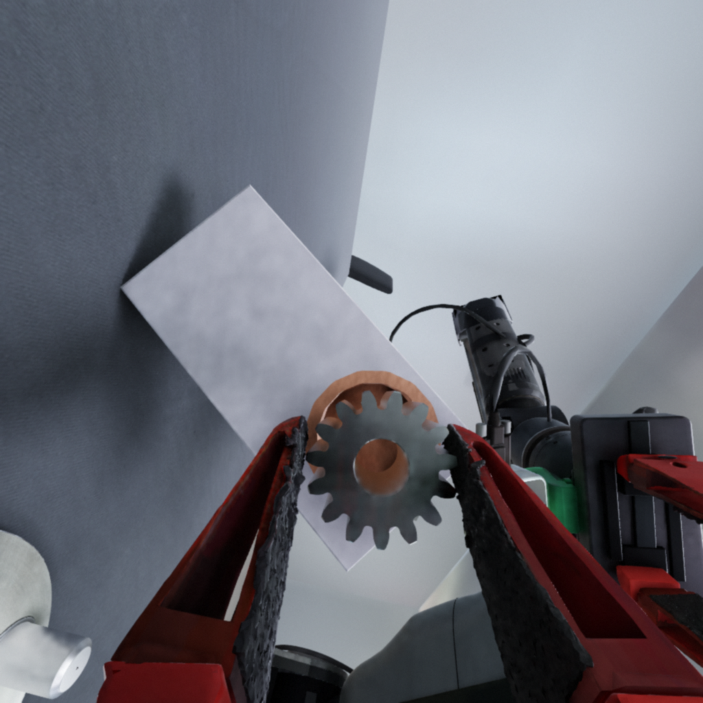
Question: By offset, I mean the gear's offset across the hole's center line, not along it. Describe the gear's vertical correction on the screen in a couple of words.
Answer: Move it up
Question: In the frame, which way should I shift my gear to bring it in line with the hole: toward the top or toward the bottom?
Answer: top
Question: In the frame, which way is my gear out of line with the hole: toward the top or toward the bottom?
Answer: bottom
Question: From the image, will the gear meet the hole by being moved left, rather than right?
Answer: Yes
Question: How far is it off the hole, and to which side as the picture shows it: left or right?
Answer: 0.7 mm to the right
